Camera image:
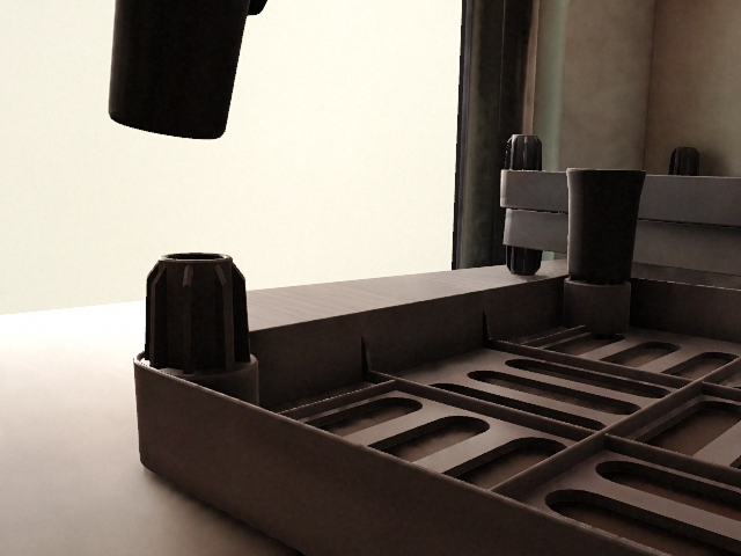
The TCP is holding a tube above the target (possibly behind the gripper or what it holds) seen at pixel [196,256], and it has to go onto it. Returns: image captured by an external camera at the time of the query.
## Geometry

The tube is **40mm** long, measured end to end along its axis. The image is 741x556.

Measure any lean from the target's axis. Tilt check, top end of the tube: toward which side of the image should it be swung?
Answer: Left

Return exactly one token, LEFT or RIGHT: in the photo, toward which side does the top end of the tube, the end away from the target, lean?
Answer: RIGHT

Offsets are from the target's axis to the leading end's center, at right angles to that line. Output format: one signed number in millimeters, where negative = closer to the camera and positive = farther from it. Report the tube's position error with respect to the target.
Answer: 5.8

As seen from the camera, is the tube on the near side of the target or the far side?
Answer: far

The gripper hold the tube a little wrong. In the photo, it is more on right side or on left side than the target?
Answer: Left side

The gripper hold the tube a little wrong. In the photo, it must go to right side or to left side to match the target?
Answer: Right side

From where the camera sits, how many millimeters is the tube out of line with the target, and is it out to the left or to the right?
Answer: 5.4 mm, to the left

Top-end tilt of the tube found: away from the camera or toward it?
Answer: The top end is tilted 10° toward the camera.
